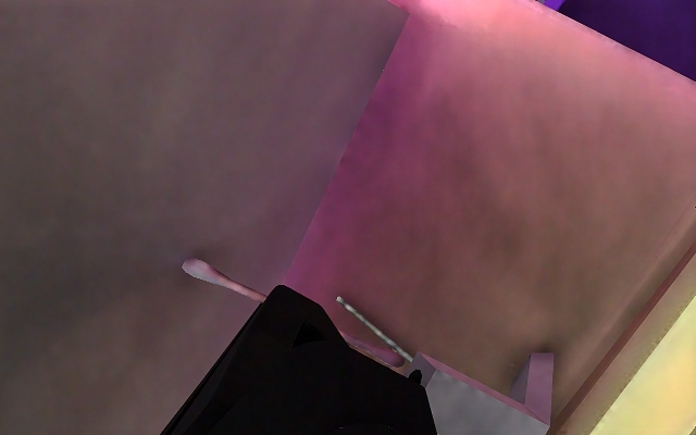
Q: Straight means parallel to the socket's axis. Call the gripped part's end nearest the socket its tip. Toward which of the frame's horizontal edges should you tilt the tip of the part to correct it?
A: Toward the bottom edge
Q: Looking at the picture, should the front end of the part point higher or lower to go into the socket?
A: lower
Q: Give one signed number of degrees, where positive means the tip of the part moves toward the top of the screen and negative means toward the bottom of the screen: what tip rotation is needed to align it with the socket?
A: -2
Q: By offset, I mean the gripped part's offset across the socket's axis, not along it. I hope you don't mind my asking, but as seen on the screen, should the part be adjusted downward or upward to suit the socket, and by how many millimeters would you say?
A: Downward, 3.4 mm
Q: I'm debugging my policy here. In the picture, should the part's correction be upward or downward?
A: Downward
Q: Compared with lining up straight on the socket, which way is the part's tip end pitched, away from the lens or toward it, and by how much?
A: Away from the lens, 11°
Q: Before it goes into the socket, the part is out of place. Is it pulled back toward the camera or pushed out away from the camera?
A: Pushed out
